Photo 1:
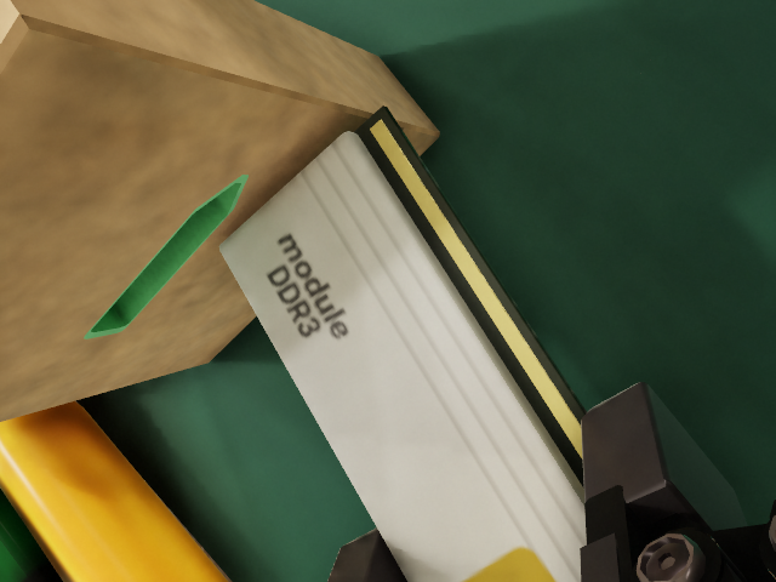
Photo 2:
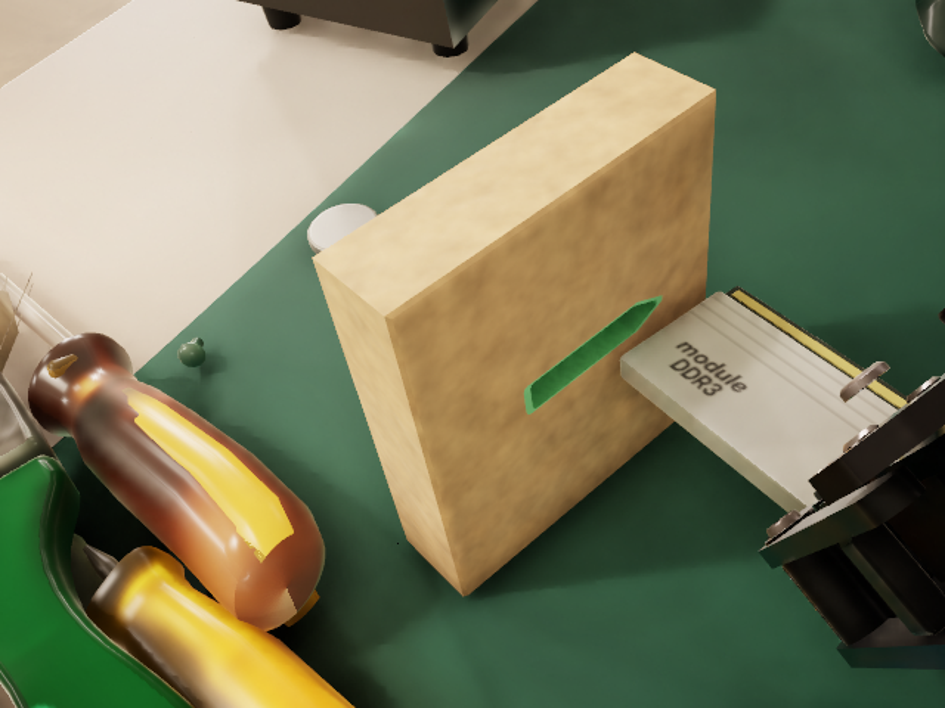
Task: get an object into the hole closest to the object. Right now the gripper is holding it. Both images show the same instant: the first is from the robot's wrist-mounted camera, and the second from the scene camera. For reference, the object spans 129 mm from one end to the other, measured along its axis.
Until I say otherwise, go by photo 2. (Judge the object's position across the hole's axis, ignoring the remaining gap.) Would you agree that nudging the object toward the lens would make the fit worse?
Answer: No
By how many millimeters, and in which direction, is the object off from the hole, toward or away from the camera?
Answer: 17.3 mm away from the camera
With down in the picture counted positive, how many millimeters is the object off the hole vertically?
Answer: -12.1 mm
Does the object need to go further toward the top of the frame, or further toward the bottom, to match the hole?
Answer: Further toward the bottom
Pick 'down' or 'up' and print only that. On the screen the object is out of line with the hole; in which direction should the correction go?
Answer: down
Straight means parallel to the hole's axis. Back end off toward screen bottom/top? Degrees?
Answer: Toward screen bottom, 3°
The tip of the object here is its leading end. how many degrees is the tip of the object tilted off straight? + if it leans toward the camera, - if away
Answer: -4°
